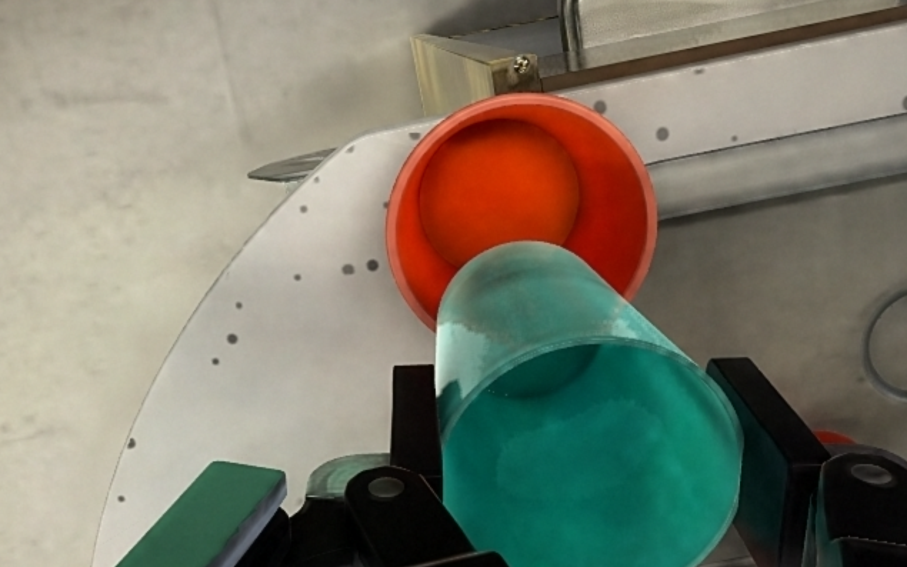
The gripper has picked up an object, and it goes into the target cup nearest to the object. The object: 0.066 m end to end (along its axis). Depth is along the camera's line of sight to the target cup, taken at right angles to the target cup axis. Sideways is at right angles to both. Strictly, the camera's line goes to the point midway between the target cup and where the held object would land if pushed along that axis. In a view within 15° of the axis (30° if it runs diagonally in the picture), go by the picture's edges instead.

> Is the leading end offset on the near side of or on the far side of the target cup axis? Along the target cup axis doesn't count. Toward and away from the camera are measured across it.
far side
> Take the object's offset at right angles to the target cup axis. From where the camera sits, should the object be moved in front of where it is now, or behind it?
in front
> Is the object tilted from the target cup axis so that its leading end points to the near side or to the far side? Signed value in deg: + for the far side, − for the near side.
-4
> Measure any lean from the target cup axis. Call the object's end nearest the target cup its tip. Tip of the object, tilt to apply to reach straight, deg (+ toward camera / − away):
-4°
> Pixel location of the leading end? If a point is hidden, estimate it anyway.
x=522, y=321
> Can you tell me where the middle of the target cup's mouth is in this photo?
x=522, y=232
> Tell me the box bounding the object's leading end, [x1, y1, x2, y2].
[436, 239, 607, 397]
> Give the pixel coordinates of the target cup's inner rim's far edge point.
x=581, y=334
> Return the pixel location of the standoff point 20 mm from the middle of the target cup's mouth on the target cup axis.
x=537, y=254
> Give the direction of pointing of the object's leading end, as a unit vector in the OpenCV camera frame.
[-0.03, -0.37, 0.93]
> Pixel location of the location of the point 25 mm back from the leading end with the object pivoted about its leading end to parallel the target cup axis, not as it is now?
x=541, y=359
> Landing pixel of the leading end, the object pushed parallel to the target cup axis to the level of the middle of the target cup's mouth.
x=519, y=315
